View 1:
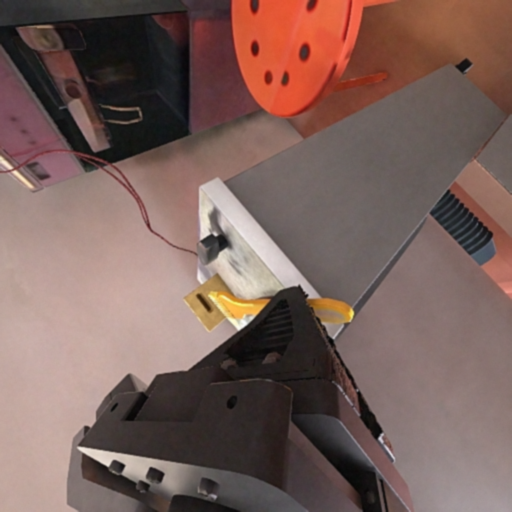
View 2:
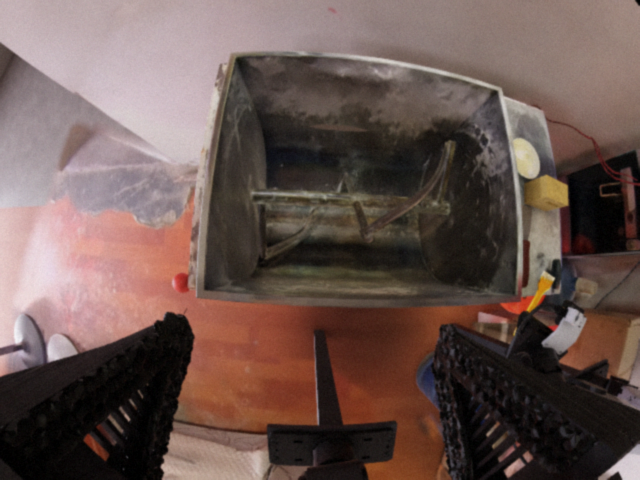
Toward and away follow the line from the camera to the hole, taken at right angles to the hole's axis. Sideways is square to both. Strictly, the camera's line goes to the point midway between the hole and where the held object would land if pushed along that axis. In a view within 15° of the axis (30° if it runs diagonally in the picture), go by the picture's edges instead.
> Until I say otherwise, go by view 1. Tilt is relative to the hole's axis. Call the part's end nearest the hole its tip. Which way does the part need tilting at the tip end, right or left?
Right
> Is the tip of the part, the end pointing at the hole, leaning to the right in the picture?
No
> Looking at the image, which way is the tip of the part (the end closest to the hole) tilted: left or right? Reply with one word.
left
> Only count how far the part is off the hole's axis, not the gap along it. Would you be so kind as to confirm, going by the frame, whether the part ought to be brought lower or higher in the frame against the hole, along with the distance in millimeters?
Higher, 2.7 mm
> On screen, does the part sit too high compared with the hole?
No
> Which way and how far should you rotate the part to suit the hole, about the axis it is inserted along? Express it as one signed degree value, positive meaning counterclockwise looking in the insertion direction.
-6°
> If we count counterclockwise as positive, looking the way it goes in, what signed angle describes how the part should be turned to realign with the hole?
-6°
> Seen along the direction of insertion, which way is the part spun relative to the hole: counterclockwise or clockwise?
It's spun counterclockwise.
